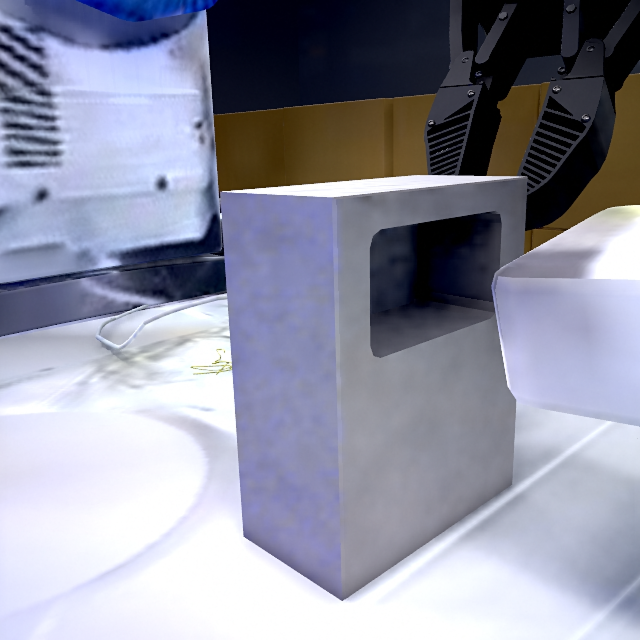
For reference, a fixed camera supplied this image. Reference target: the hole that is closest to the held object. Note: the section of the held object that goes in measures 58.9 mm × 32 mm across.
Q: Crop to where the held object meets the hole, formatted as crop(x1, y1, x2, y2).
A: crop(280, 110, 640, 470)
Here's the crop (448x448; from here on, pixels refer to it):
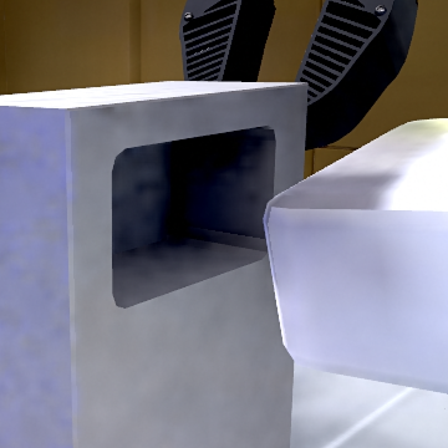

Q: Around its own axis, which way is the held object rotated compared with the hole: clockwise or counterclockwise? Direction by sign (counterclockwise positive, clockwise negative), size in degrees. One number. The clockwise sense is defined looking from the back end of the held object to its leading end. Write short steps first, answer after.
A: Across its leading end, its midline runs from (329, 160) to (350, 302)
Matched to the hole, that would run from (336, 158) to (343, 306)
So it's rolled about 10° counterclockwise
Final answer: 10

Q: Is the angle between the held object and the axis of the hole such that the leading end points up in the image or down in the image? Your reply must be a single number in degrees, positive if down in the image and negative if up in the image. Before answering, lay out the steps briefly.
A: Leading end at (340, 233)
10 mm back along its center line: (389, 235)
If it were straight, that would be at (389, 240)
The difference has a component of 5.7 px up in the image
At about 5.32 px/mm, that's 5.7 / 5.32 = 1.1 mm
Its back end leans asin(1.1 / 10) = 6° that way, so its leading end points down in the image
Final answer: 6

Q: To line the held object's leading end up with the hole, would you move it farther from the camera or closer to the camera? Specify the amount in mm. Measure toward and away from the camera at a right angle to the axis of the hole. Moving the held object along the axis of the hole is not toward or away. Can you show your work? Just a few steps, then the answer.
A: Leading end at (340, 233), hole at (201, 210)
Gap along the axis ≈ 33.4 mm
Pushed straight in, it lands at (201, 212)
Its miss has a component of 0.2 px farther from the camera
Scale that way ≈ 2.58 px/mm
Offset = 0.2 / 2.58 = 0.1 mm
Final answer: closer, 0.1 mm

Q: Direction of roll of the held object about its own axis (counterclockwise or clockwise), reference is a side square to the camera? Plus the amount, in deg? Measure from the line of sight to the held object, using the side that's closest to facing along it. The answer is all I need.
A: counterclockwise, 21°

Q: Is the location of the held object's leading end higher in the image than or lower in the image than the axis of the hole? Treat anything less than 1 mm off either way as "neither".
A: neither
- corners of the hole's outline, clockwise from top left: (110, 150), (276, 123), (271, 256), (112, 313)
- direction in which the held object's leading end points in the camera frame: [-0.66, -0.06, 0.75]
